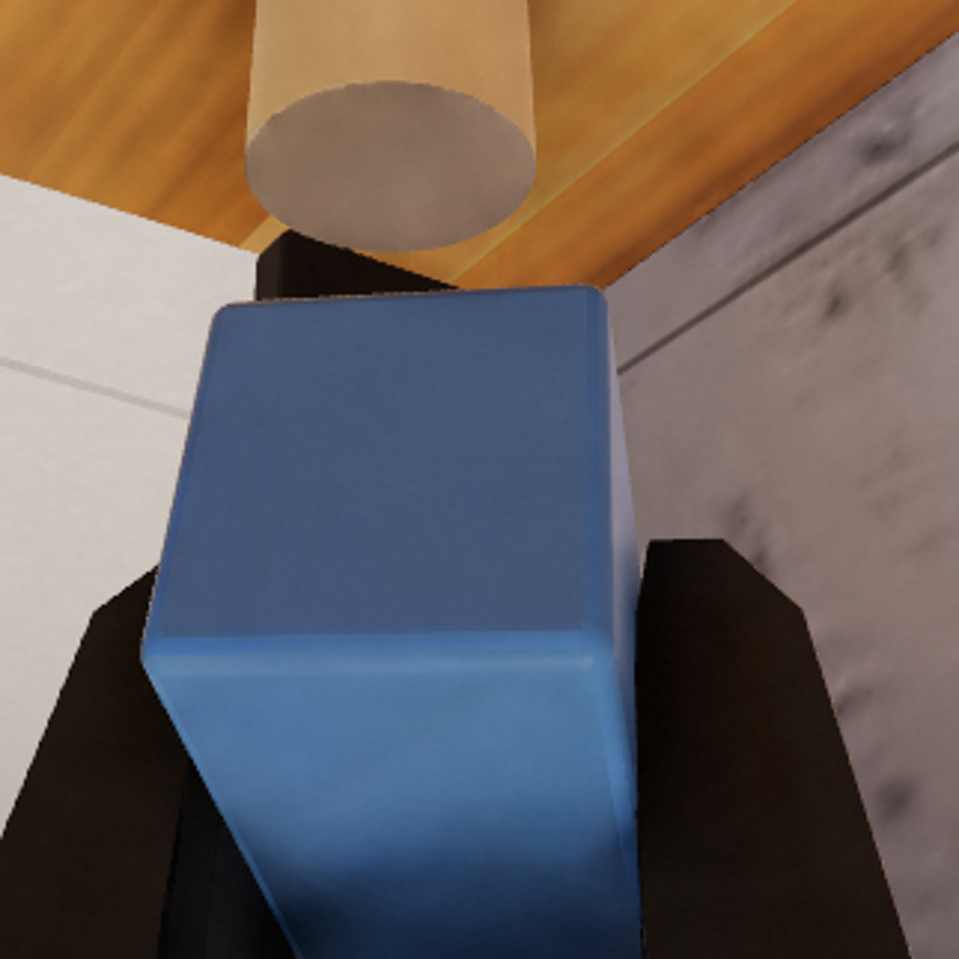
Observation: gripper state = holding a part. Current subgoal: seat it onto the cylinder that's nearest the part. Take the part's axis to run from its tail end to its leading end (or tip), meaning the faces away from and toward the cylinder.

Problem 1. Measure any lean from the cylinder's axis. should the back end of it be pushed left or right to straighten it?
right

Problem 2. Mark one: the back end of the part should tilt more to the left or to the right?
right

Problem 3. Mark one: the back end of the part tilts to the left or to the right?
left

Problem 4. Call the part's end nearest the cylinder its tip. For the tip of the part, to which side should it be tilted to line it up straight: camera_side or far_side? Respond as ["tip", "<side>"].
["tip", "camera_side"]

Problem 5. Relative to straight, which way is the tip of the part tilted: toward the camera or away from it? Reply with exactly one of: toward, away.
away

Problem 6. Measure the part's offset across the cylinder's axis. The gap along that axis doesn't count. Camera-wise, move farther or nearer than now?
Farther

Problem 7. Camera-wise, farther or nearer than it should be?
Nearer

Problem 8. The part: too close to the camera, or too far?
Too close

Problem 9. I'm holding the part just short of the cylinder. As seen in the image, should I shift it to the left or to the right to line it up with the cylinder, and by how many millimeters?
To the left, 6 mm
